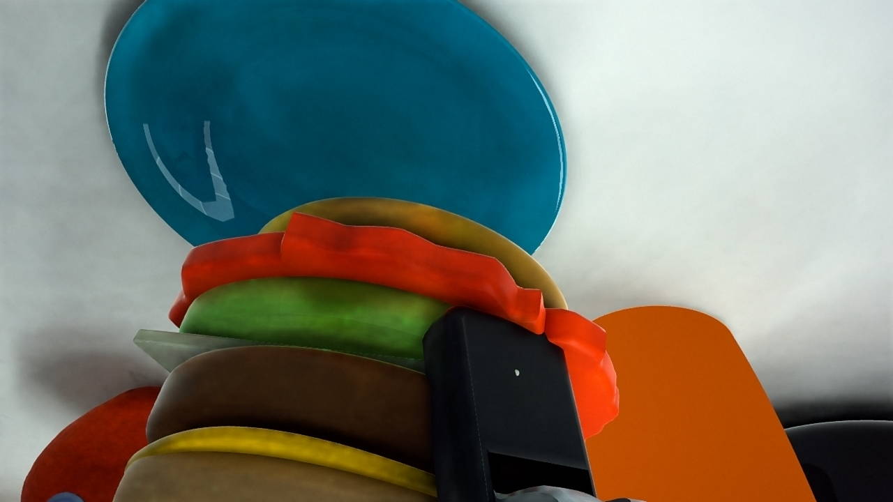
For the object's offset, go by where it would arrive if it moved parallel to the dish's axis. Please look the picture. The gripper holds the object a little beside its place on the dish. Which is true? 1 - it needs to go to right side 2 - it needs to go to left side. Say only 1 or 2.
2
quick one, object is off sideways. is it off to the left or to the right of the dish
to the right
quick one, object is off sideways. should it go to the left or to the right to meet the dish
to the left
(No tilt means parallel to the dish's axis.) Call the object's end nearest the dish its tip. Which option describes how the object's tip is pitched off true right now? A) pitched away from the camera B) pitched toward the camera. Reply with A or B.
B
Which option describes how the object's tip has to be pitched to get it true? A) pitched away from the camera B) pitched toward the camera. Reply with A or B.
A
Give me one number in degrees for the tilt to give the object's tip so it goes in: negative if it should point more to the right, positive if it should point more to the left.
+5°
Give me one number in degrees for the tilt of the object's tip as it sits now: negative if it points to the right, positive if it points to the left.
-5°
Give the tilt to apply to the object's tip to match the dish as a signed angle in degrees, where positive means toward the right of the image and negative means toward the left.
-5°
